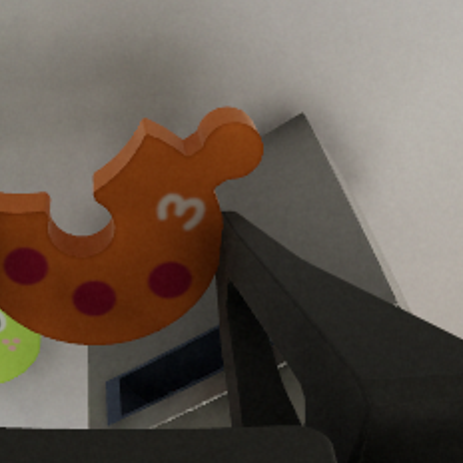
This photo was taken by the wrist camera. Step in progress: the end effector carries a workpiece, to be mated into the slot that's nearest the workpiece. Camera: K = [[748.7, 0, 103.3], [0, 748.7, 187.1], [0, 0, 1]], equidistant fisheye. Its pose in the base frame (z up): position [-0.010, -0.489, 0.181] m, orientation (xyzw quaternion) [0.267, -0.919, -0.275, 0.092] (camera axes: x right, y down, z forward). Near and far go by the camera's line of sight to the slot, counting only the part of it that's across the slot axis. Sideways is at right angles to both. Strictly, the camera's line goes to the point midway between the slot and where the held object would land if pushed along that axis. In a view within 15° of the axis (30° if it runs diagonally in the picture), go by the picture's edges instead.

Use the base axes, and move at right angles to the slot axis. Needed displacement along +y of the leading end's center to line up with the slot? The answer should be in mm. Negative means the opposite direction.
-0.2
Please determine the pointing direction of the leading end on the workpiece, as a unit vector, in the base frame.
[-0.92, 0.37, 0.10]
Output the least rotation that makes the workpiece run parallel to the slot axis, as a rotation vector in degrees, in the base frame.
[-2, -5, 0]
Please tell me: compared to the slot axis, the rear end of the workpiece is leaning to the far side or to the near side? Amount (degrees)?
Far side, 5°
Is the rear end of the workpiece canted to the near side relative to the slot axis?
No
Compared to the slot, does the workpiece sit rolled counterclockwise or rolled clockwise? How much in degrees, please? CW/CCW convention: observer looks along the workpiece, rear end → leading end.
Counterclockwise, 4°
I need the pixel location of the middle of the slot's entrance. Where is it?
[203, 355]
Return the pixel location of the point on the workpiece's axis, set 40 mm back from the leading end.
[47, 176]
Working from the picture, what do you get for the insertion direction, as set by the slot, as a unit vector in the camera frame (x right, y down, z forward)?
[0.59, 0.67, 0.46]
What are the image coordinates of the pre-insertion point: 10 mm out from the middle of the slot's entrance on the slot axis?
[180, 330]
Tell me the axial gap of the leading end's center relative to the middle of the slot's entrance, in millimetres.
16.1 mm
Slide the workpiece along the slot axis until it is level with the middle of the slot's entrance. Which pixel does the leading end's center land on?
[203, 356]
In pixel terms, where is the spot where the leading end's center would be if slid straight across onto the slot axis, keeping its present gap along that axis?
[164, 314]
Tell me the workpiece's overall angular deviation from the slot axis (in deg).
6°
